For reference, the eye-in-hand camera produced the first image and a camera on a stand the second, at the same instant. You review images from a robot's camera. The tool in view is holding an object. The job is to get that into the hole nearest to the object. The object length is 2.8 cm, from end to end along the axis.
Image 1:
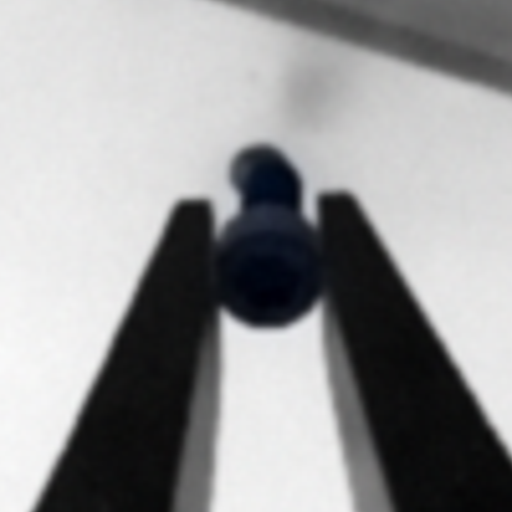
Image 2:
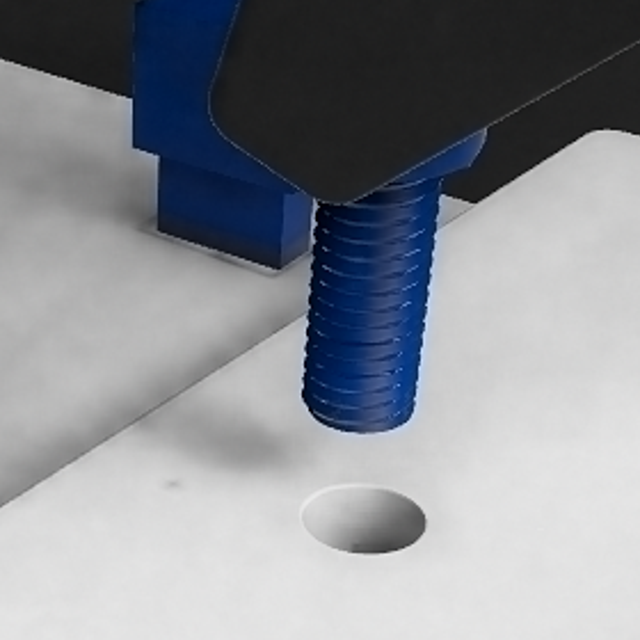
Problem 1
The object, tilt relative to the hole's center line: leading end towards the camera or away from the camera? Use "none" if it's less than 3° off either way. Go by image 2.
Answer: none
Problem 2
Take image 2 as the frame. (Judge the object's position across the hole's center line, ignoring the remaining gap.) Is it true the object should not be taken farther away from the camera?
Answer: Yes
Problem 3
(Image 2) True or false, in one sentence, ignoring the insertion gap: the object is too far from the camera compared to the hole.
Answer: True, it is too far from the camera.
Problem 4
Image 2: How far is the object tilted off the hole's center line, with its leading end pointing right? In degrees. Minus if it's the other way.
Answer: 0.6
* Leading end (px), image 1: [272, 185]
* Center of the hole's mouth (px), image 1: [260, 173]
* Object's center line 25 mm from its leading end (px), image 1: [268, 268]
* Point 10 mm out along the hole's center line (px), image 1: [260, 201]
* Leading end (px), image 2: [357, 403]
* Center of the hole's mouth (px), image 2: [363, 517]
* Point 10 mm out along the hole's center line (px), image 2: [377, 403]
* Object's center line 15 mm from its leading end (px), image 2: [376, 215]
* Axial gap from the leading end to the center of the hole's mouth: 9 mm
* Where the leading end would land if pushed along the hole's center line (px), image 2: [346, 500]
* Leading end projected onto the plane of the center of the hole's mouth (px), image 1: [272, 162]
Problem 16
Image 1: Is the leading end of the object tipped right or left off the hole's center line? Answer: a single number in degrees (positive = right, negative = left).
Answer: 1.2
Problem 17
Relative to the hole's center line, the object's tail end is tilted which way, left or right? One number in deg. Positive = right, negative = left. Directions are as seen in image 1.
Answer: -1.2
